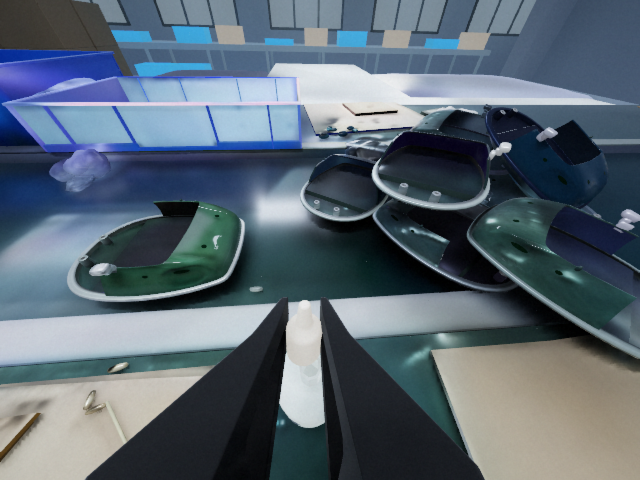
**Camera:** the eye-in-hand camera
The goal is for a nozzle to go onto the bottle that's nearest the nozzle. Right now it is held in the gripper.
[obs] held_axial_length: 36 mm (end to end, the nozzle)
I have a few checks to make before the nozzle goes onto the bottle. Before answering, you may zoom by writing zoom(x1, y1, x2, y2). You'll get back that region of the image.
zoom(250, 260, 390, 400)
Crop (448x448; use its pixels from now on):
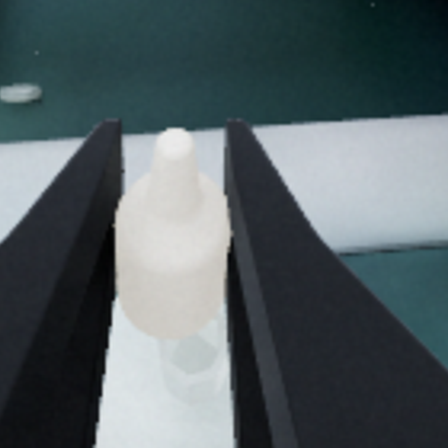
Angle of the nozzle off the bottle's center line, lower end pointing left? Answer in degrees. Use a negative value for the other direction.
1
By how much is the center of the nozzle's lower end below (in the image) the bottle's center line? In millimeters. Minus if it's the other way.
-3.2
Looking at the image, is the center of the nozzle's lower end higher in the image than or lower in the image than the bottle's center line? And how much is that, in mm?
higher, 3.2 mm
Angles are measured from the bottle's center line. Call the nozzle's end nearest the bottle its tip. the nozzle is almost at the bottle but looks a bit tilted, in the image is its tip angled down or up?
its tip is angled down.
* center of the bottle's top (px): (193, 341)
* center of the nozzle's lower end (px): (172, 280)
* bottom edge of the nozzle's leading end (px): (169, 340)
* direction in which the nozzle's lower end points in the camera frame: [-0.03, 0.80, 0.60]
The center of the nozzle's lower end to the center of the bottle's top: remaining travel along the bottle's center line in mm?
Unclear from nearly end-on: roughly 11 to 25 mm. A look from the side would settle it.
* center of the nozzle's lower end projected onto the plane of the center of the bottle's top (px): (176, 320)
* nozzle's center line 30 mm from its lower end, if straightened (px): (163, 198)
